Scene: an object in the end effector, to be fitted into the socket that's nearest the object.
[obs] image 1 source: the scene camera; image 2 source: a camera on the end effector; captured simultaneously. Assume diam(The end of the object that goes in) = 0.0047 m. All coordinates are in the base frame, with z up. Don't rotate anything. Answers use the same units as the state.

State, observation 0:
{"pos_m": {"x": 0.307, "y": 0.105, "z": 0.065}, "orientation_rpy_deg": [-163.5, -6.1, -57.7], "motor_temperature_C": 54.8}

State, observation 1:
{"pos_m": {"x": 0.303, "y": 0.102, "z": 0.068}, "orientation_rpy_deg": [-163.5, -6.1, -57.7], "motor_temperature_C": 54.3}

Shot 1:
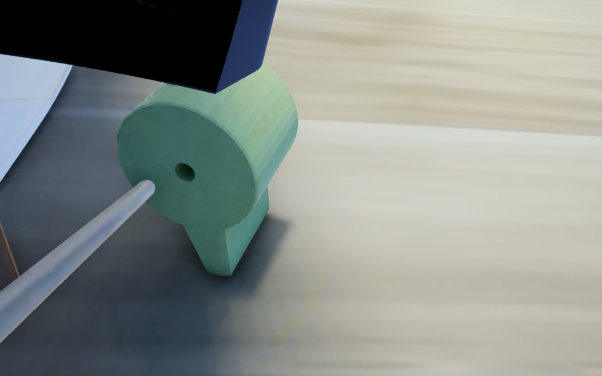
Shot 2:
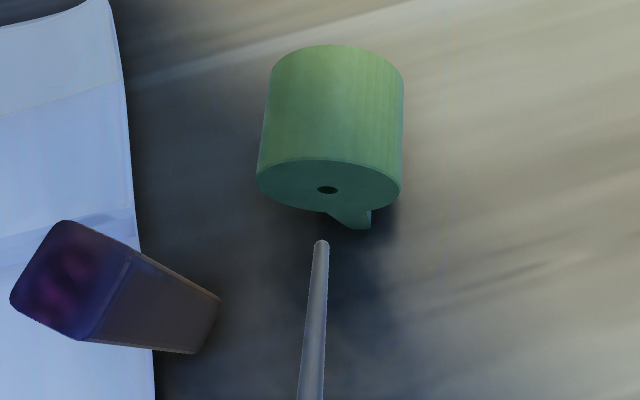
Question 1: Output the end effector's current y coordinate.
0.102

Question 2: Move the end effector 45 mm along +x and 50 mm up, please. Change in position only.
{"x": 0.045, "y": 0.000, "z": 0.050}
